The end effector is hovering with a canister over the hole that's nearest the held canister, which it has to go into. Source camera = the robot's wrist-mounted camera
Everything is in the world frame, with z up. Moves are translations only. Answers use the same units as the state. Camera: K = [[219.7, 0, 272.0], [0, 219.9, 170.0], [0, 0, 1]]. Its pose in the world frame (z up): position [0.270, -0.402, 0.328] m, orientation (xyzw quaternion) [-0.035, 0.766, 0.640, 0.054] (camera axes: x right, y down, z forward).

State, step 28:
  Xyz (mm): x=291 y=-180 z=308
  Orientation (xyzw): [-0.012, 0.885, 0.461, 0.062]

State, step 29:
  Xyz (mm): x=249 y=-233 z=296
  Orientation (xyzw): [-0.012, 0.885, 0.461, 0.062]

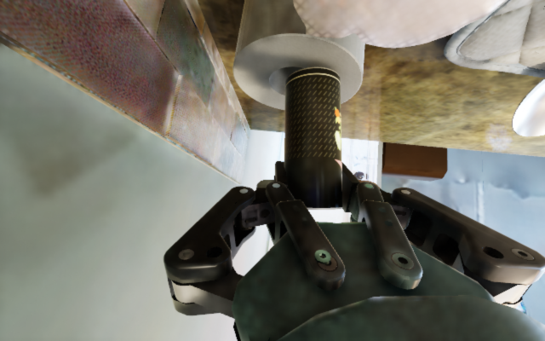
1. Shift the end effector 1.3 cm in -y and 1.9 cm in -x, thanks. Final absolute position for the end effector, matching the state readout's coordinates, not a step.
x=230 y=-246 z=296
